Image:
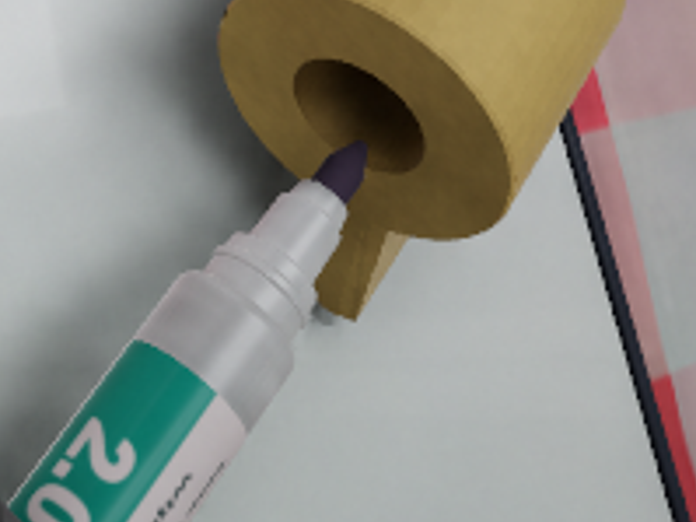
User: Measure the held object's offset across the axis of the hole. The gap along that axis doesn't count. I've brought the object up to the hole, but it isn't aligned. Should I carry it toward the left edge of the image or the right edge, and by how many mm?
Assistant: The left edge, 2.4 mm
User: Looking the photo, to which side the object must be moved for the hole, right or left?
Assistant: Left
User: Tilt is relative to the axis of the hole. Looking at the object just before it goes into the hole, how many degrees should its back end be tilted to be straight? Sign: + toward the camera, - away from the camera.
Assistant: +9.4°
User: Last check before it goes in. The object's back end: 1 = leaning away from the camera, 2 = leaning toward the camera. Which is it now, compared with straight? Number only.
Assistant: 1
